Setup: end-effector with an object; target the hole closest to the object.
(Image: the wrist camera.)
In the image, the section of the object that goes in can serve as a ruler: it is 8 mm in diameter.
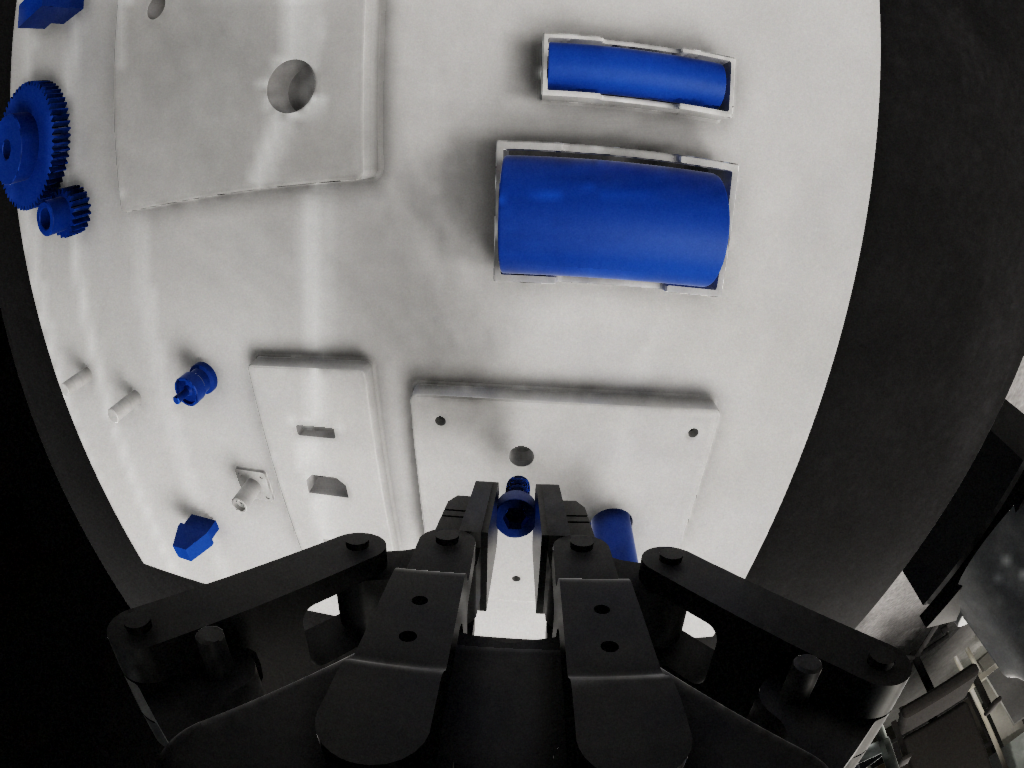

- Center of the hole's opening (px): (521, 456)
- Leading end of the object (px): (518, 486)
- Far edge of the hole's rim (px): (520, 466)
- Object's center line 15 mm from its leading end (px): (516, 502)
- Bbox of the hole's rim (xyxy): [508, 446, 533, 466]
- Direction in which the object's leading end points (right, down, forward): [0.04, -0.13, 0.99]
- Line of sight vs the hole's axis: 36 deg
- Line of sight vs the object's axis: 20 deg
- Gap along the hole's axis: 1.2 cm
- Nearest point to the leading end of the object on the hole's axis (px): (519, 476)
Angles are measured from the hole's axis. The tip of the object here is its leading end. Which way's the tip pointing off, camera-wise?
Away from the camera.
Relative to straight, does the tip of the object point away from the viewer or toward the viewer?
away
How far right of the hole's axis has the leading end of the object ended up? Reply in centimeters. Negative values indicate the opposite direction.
0.0
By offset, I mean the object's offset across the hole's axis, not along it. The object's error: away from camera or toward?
Away from the camera.
